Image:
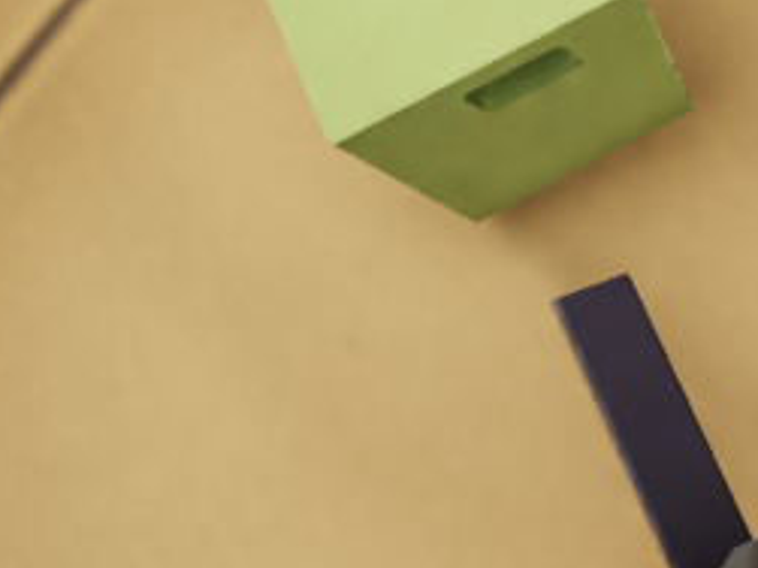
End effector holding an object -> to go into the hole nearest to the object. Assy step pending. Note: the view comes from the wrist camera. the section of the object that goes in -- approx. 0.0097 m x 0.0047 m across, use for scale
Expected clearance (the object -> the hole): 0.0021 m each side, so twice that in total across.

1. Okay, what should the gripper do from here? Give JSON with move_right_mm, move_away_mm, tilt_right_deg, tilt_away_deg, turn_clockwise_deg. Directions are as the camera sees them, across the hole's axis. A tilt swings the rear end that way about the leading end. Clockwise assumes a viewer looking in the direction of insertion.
{"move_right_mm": 3.5, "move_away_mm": 2.8, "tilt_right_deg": 1, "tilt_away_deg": 1, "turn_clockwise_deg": -26}
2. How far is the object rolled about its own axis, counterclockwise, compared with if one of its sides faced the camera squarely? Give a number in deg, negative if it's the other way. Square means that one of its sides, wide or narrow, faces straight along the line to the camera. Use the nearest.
-18
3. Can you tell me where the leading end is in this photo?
(588, 286)
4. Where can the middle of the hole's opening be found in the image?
(524, 80)
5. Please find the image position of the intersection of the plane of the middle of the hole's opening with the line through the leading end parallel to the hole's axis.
(492, 84)
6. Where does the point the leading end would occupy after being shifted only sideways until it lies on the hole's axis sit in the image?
(618, 276)
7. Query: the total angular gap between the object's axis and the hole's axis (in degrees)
1
